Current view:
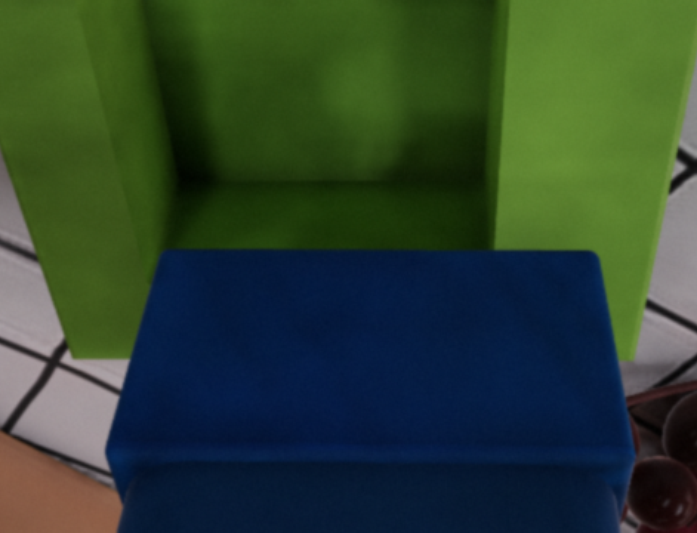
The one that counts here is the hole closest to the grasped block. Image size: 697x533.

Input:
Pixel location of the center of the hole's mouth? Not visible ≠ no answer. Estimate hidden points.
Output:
[305, 146]

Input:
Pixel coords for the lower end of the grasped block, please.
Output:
[383, 388]

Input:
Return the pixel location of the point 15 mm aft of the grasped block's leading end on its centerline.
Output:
[380, 462]

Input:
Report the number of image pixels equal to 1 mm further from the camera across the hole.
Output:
4.8

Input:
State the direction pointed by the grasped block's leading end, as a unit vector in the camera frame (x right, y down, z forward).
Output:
[0.02, -0.68, 0.73]

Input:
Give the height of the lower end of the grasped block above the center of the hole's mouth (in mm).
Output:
29.1

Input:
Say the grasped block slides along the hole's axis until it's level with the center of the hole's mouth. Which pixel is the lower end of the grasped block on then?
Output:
[387, 268]

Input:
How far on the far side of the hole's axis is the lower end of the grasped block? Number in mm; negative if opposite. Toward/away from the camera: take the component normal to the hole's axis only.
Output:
26.1

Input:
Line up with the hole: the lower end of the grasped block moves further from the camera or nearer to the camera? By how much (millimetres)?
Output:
26.1 mm nearer

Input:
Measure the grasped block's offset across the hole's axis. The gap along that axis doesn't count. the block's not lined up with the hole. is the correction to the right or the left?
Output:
to the left

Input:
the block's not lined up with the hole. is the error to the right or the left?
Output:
to the right

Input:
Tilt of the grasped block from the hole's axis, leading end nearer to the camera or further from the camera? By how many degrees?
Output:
0.5 deg nearer
